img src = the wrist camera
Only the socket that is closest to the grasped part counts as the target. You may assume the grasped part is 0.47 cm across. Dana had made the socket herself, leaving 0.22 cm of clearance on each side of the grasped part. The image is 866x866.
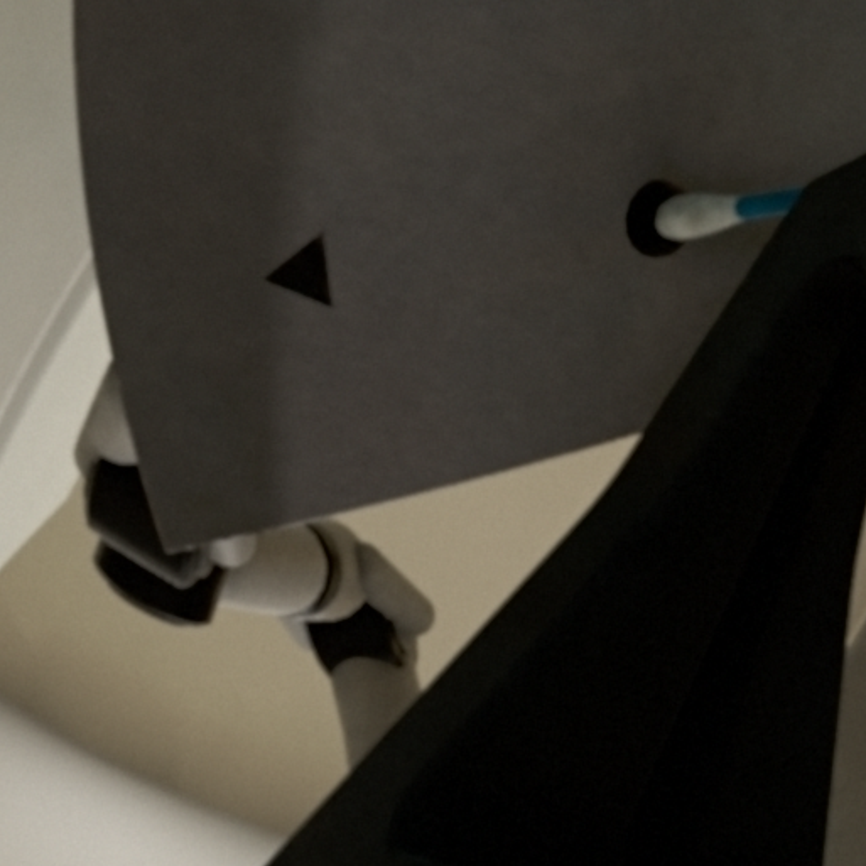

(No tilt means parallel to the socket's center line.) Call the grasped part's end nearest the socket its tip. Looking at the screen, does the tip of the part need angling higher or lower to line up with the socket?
Higher
